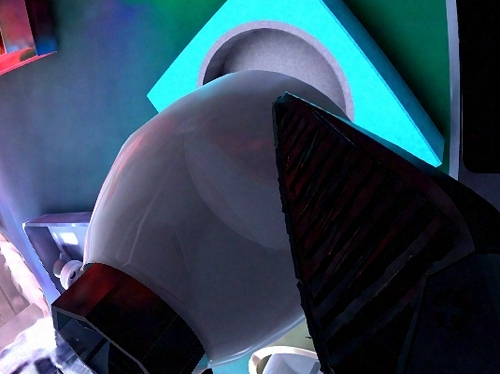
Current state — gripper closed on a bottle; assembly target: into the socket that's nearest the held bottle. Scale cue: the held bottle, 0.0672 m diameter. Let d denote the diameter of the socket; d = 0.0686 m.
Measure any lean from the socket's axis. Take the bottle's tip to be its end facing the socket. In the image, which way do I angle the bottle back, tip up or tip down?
Tip down
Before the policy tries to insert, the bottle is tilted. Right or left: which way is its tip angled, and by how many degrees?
Left, 3 degrees
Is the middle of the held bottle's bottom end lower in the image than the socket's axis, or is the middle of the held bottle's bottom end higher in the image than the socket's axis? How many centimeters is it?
lower, 0.66 cm
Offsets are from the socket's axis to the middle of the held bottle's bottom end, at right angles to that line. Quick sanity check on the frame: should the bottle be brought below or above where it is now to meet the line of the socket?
Above
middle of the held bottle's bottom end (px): (270, 169)
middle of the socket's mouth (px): (267, 108)
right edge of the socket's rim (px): (346, 119)
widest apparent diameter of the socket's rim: 159 px
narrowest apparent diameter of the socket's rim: 137 px
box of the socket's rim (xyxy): [201, 28, 345, 181]
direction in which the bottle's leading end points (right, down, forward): [0.35, -0.45, 0.82]
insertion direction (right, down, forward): [0.40, -0.39, 0.83]
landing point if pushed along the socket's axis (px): (313, 129)
